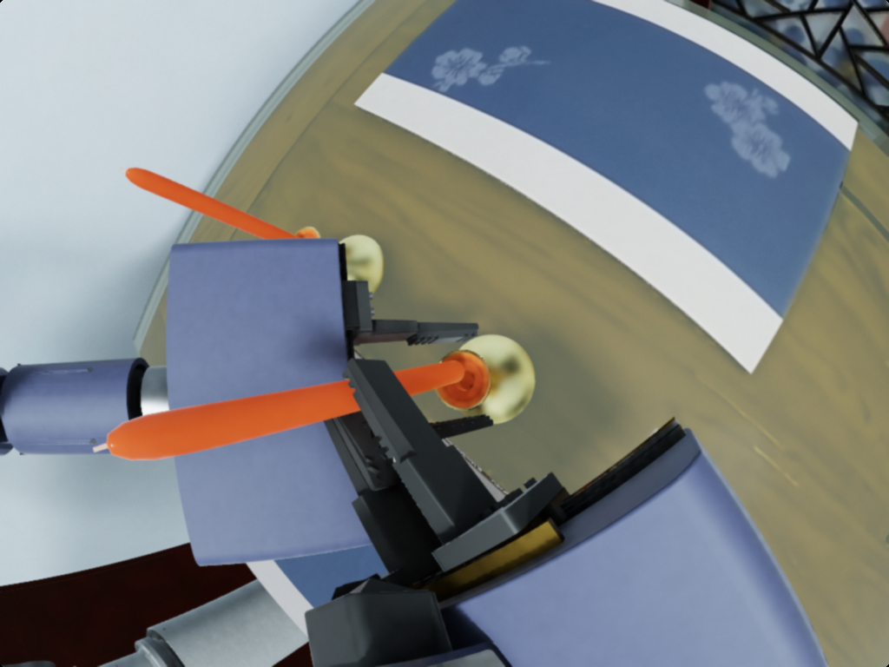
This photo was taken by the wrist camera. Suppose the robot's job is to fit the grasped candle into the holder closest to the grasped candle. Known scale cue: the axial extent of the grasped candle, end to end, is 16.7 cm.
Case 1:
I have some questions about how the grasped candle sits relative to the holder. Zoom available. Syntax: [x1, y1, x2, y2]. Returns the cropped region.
[400, 310, 530, 440]
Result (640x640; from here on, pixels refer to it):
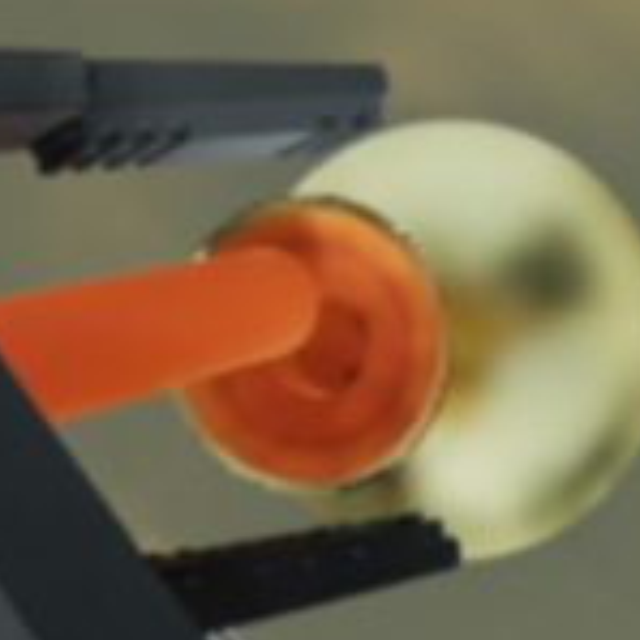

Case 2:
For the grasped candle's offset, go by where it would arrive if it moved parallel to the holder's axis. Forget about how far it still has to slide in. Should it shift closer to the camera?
No

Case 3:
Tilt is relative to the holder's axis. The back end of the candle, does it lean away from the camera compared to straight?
Yes

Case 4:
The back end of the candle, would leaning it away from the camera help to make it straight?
No

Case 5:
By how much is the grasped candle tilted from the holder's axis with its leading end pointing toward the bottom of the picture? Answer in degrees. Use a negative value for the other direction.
-7

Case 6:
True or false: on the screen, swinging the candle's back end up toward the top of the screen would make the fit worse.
False

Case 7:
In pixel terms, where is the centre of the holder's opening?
[303, 344]

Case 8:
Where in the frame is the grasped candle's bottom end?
[272, 300]

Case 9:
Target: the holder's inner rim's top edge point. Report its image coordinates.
[305, 212]

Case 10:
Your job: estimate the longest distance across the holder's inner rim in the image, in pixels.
264 px

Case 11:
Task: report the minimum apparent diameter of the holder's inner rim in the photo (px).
251 px

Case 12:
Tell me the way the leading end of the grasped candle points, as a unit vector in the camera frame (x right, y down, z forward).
[0.45, -0.02, 0.89]

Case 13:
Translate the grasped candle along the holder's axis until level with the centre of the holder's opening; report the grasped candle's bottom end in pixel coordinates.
[323, 302]

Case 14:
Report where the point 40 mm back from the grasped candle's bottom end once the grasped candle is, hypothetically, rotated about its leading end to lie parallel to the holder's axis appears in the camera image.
[119, 293]
